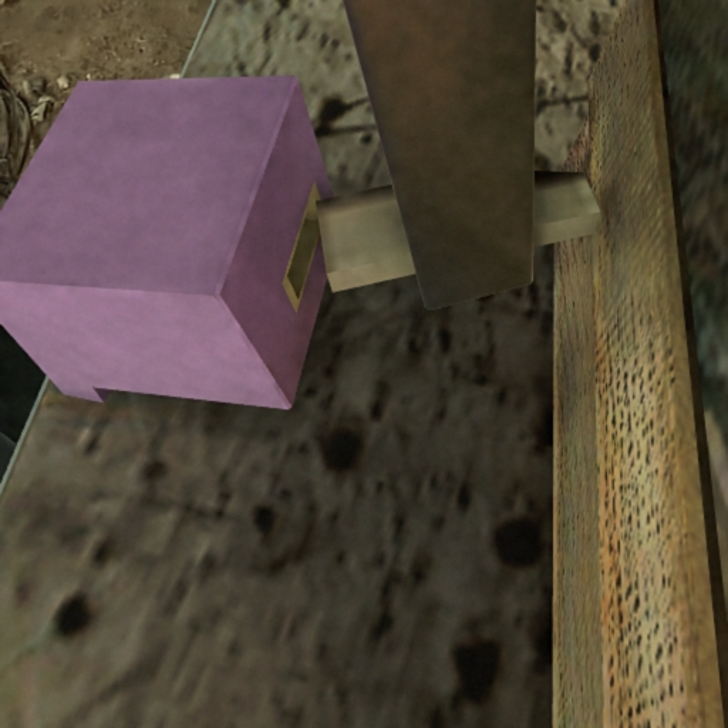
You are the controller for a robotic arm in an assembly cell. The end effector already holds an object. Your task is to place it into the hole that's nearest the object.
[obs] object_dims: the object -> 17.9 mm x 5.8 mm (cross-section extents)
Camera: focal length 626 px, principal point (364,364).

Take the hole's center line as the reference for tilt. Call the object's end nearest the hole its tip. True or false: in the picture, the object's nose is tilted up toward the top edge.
False
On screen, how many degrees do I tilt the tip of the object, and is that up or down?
15°, up
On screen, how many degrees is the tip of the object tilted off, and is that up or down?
15°, down
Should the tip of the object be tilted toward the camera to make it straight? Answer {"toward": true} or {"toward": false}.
{"toward": false}
